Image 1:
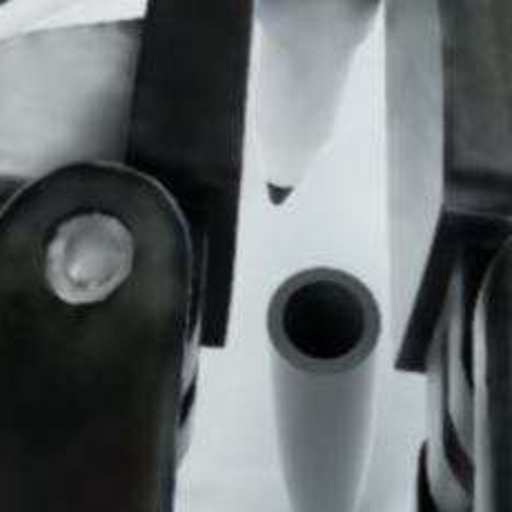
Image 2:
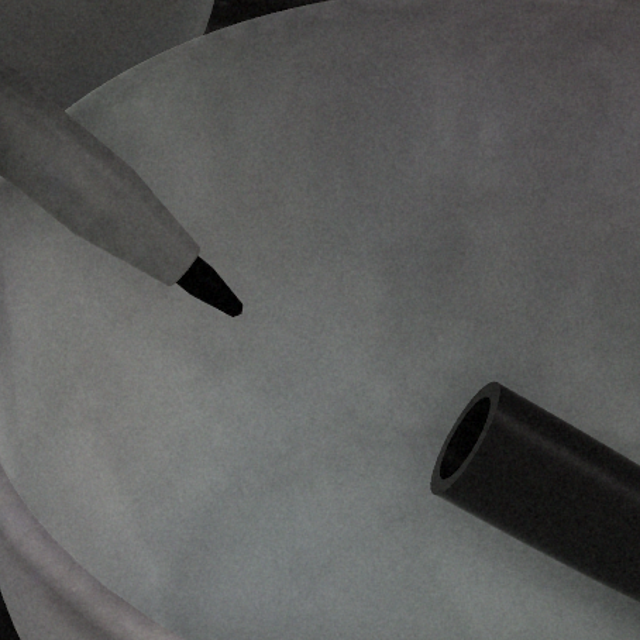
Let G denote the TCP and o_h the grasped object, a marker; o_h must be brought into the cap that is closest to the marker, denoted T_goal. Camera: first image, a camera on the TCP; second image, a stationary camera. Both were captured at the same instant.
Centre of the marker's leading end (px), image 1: (276, 200)
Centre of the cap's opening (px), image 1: (323, 319)
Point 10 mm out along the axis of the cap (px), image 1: (323, 267)
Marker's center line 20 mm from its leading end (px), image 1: (297, 94)
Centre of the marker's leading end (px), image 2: (241, 314)
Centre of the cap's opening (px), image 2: (465, 437)
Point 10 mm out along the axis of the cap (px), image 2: (379, 390)
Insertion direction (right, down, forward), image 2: [0.86, 0.48, 0.18]
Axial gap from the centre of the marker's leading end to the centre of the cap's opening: 26.8 mm
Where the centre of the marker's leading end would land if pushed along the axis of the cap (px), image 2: (477, 446)
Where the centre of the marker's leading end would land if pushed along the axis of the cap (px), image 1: (281, 347)
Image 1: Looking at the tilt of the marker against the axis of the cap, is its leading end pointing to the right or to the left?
Left
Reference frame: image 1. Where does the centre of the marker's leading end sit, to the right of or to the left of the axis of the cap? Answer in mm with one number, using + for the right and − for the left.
-4.8
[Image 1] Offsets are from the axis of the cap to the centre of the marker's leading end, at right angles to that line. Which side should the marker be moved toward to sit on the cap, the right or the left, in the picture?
right
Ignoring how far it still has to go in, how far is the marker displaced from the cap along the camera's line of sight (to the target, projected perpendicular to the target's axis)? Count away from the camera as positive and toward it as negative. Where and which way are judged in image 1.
-3.4 mm
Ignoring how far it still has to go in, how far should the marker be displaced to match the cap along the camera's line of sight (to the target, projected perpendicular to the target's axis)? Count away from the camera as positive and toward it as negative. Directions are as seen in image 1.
+3.4 mm
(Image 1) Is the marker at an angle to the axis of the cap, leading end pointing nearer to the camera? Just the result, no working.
No
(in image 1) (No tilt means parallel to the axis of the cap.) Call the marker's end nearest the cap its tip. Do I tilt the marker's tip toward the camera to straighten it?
Yes.
